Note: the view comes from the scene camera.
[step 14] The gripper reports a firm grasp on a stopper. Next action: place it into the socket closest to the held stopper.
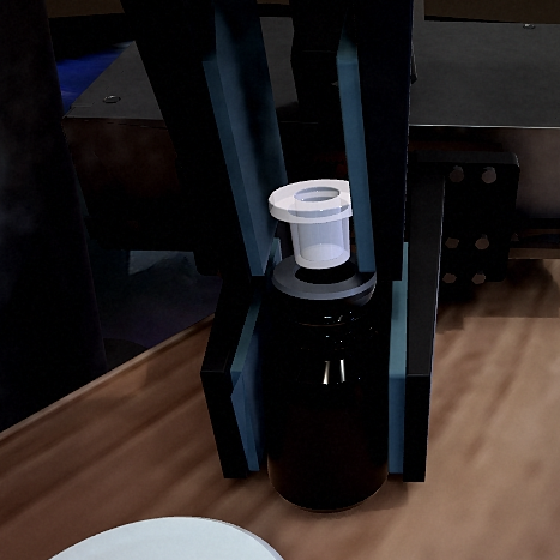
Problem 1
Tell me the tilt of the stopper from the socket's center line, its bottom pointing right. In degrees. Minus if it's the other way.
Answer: 3.3

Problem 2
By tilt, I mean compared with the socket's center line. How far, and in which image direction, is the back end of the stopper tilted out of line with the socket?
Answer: 3.3° to the left

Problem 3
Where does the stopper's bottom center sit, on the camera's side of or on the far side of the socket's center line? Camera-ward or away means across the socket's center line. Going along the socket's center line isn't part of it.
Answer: far side

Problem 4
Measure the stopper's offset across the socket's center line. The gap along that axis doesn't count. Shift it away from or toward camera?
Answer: Toward
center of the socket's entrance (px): (324, 269)
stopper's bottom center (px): (322, 257)
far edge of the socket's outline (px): (324, 257)
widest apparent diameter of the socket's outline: 61 px
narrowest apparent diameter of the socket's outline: 26 px
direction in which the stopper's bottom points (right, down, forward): [0.03, 0.93, 0.36]
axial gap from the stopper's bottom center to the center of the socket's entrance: 2 mm
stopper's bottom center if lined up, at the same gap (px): (324, 261)
